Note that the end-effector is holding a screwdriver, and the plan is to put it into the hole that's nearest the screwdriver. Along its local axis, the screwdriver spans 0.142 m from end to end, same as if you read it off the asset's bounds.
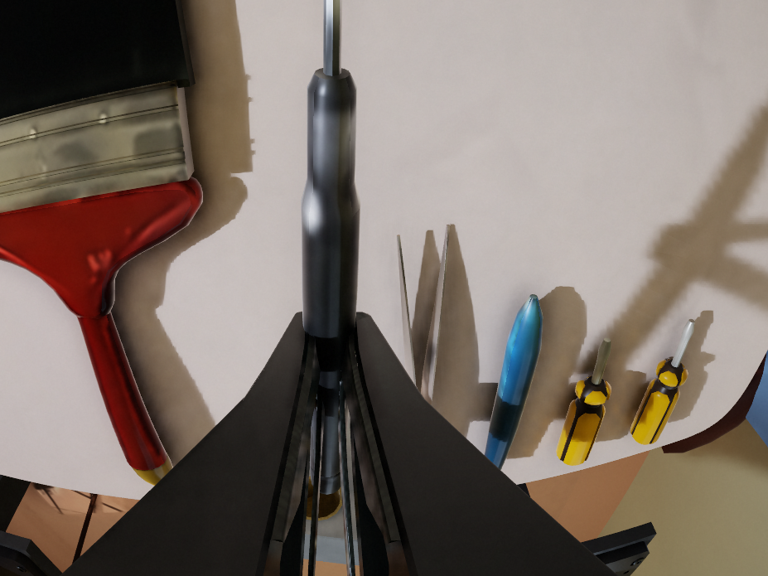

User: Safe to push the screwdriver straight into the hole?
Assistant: Not yet. Swing the screwdriver's rear end 2 degrees left and 13 degrees away from the camera, pivoting on its leading end. Move the screwdriver 3.7 mm left and 2.1 mm towards the camera. Then push it straight in.
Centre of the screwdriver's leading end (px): (327, 479)
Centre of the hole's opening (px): (317, 497)
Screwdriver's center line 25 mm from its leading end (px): (327, 442)
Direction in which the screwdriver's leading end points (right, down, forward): [-0.01, 0.79, 0.61]

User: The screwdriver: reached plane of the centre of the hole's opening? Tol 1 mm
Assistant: No
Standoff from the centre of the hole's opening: 6.4 mm
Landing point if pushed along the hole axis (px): (328, 490)
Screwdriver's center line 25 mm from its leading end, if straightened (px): (321, 426)
